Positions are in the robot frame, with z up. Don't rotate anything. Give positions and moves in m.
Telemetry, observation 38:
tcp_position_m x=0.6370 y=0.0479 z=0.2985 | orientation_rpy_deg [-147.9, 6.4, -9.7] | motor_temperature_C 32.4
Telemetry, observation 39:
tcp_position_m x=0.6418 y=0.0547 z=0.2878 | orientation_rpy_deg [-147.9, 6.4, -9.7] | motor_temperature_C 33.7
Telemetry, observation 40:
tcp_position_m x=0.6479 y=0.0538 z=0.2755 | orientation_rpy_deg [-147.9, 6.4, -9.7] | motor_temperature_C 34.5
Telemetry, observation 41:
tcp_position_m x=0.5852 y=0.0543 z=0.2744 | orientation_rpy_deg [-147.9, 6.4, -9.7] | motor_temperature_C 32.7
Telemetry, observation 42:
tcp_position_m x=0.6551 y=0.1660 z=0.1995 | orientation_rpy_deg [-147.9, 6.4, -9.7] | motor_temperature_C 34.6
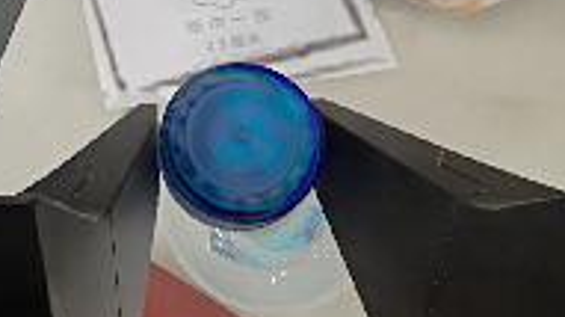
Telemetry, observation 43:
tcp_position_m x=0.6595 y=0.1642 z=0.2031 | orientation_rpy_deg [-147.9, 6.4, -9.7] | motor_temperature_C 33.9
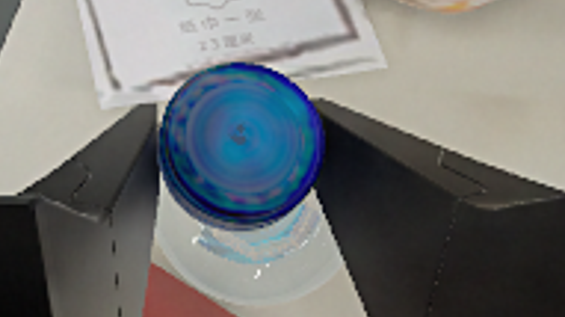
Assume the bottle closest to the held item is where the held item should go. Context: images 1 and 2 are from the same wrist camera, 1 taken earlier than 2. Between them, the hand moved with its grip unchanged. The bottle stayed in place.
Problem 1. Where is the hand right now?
x=0.6595 y=0.1642 z=0.2031

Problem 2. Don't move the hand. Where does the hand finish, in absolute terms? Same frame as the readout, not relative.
x=0.6595 y=0.1642 z=0.2031
